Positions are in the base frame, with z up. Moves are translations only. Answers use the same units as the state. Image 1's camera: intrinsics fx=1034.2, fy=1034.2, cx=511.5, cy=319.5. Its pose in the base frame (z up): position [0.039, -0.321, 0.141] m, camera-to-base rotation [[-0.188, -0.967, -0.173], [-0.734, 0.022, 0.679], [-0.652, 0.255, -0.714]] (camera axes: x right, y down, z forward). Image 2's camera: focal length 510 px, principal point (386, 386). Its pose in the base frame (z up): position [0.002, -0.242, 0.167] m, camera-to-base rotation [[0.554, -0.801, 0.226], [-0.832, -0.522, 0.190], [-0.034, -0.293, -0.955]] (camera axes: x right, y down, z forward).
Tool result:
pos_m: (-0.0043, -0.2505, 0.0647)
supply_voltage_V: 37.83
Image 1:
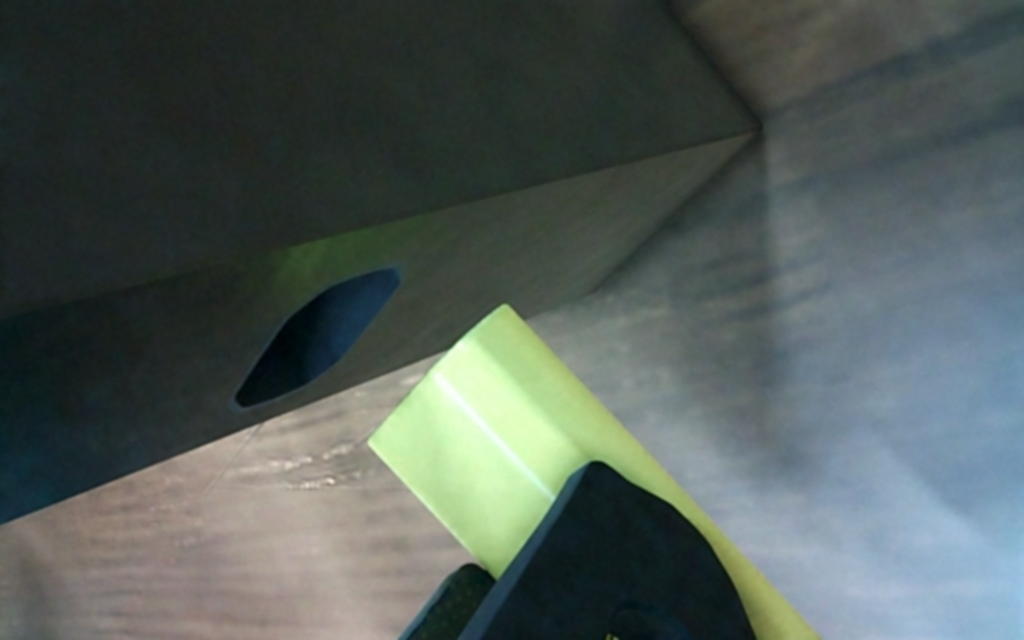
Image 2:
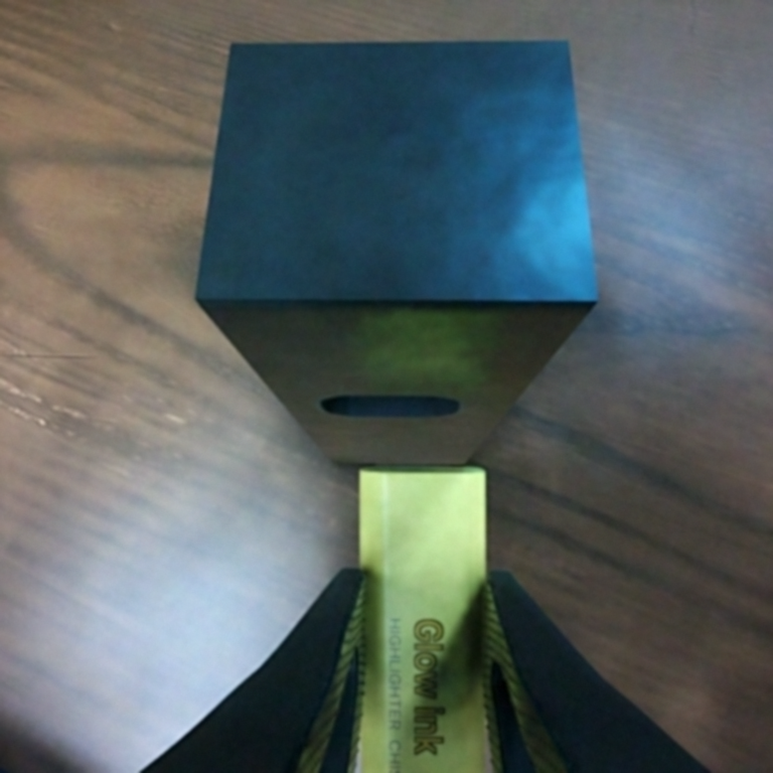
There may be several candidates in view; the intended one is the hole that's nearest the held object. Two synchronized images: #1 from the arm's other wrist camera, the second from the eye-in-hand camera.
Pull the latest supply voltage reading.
37.83 V
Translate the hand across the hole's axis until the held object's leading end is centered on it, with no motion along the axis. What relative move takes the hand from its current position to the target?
(-0.0034, 0.0053, 0.0061)
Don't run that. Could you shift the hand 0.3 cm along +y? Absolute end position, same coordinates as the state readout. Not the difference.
(-0.0043, -0.2475, 0.0647)
